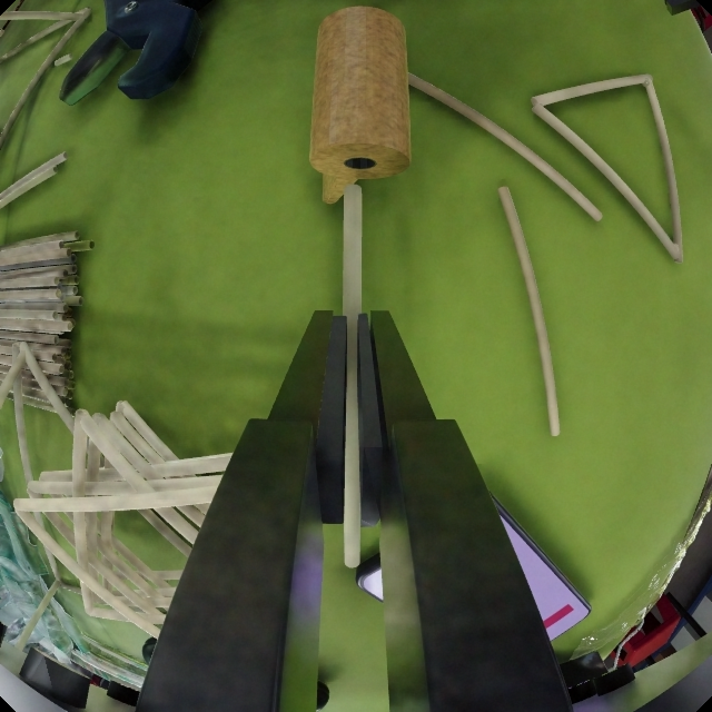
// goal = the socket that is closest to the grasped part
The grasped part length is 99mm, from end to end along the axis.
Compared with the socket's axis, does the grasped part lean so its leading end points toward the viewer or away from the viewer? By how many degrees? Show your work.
Leading end at (352, 186)
50 mm back along its center line: (352, 395)
If it were straight, that would be at (350, 390)
The difference has a component of 5.8 px toward the viewer
At about 1.2 px/mm, that's 5.8 / 1.2 = 4.8 mm
Its back end leans asin(4.8 / 50) = 6° that way, so its leading end points away from the viewer
Final answer: away, 6°
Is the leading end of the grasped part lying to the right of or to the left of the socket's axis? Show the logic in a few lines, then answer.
Leading end at (352, 186), socket at (360, 163)
Gap along the axis ≈ 4.9 mm
Pushed straight in, it lands at (353, 168)
Its miss has a component of 7.0 px to the left
Scale that way ≈ 4.22 px/mm
Offset = 7.0 / 4.22 = 1.7 mm
Final answer: left
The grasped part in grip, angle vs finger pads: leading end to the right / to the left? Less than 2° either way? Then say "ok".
ok
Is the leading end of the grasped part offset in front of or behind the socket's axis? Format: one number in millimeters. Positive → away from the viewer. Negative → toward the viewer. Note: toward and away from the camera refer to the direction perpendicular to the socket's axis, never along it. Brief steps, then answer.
Leading end at (352, 186), socket at (360, 163)
Gap along the axis ≈ 4.9 mm
Pushed straight in, it lands at (353, 168)
Its miss has a component of 5.0 px away from the viewer
Scale that way ≈ 1.47 px/mm
Offset = 5.0 / 1.47 = 3.4 mm
Final answer: 3.4
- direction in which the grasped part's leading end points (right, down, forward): [0.00, -1.00, -0.09]
